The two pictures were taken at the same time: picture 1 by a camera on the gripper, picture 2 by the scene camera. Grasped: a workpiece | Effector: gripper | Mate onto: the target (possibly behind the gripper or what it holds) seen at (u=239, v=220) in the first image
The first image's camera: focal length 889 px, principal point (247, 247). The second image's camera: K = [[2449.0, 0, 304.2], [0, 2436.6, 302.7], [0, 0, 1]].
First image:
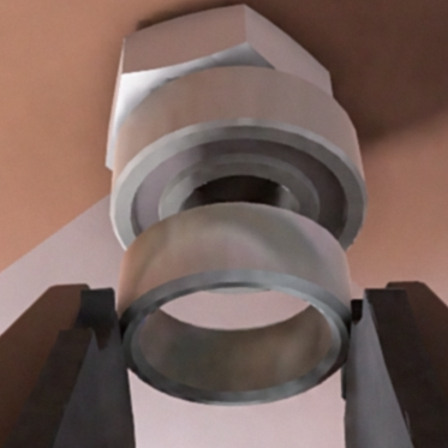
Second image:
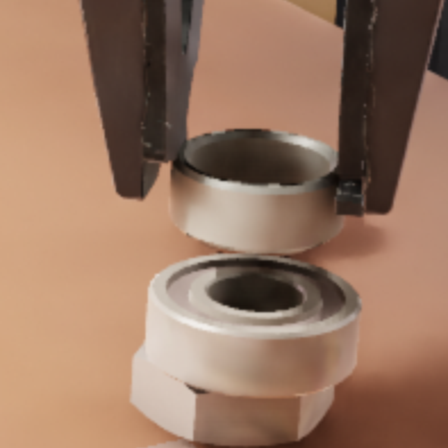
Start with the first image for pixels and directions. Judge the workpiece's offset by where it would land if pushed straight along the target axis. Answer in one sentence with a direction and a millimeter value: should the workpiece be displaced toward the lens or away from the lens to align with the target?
It should be displaced 1.4 mm away from the lens.

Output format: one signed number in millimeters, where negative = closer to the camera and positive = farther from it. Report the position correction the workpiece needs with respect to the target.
1.4
